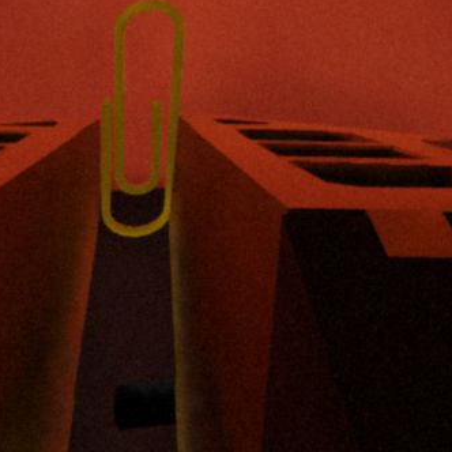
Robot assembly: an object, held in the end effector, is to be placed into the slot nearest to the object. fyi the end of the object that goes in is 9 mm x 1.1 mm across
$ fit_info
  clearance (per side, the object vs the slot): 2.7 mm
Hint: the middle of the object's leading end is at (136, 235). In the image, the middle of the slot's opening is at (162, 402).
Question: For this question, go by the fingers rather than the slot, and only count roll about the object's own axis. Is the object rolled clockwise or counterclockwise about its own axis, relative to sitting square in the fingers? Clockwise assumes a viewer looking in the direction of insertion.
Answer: Counterclockwise
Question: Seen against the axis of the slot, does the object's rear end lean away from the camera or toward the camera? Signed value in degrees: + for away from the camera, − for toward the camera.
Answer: 1.0
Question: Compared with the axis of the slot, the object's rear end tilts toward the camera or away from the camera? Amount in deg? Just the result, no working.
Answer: Away, 1.0°
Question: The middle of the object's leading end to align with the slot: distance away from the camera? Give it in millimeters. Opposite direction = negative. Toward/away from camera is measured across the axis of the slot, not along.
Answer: -0.3
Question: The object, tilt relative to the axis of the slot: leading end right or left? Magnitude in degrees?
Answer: Right, 0.8°
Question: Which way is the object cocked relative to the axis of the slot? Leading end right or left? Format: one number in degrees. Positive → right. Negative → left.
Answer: 0.8
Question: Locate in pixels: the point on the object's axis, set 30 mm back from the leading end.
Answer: (141, 38)
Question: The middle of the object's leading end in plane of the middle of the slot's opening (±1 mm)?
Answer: No
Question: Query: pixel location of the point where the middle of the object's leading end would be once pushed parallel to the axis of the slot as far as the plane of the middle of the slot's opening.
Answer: (129, 399)
